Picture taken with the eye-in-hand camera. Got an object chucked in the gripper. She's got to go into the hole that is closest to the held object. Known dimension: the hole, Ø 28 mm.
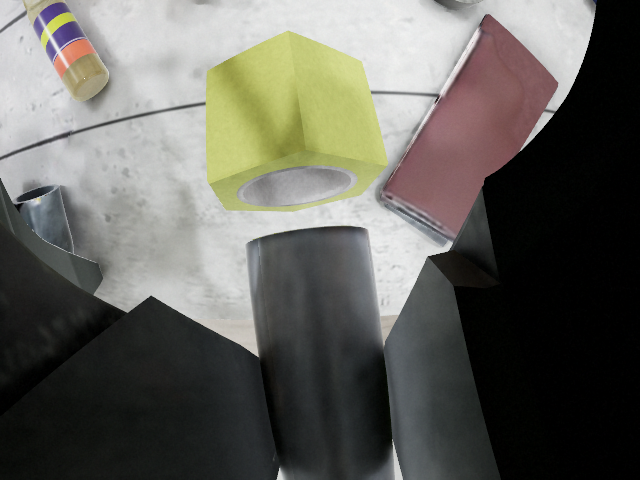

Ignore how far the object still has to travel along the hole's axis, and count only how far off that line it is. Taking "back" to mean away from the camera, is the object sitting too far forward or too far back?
too far forward
